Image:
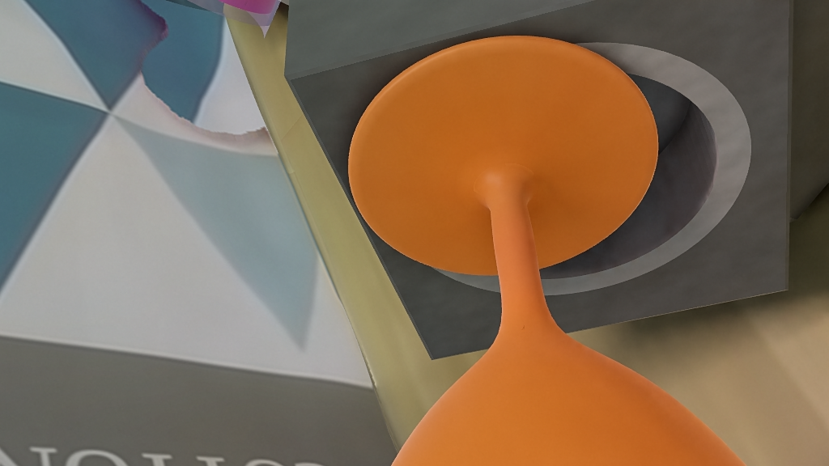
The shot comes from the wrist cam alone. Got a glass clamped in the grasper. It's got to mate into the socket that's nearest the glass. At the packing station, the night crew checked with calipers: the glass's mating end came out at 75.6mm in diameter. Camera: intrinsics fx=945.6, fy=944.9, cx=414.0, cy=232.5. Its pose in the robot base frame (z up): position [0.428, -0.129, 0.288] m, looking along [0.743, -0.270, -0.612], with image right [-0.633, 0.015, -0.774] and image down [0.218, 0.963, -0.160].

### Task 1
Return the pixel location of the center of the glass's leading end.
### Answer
[502, 165]

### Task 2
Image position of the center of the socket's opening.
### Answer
[566, 187]

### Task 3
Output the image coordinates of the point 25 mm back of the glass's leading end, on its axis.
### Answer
[513, 236]

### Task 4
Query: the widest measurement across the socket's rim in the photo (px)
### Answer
306 px

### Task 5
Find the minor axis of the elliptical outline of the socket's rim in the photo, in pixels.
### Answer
203 px

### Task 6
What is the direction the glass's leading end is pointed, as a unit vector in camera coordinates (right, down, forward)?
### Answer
[-0.04, -0.70, 0.71]

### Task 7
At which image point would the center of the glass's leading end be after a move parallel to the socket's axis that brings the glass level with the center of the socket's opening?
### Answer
[500, 155]

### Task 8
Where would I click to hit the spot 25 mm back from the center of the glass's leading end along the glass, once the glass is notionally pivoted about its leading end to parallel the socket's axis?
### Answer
[513, 242]

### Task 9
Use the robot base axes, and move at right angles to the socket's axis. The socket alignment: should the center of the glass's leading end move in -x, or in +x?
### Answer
-x

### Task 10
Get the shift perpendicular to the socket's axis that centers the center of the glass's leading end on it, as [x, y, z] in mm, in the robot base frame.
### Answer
[-2.5, 4.7, -21.1]

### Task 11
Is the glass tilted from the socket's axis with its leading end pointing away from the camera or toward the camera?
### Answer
away

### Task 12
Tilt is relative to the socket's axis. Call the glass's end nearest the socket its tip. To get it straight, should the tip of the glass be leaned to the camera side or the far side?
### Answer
Lean it 5° to the camera side.

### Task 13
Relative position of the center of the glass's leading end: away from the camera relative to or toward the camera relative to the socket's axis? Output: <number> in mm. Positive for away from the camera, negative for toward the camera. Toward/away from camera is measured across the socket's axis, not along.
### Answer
-16

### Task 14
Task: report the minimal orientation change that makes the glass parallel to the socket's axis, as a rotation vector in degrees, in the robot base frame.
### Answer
[-3, 0, -3]

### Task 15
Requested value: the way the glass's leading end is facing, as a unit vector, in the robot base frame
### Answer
[0.40, -0.87, -0.29]

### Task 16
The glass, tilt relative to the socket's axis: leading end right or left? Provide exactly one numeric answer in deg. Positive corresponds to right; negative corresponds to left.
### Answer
-1

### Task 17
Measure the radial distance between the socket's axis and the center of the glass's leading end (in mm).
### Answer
22 mm
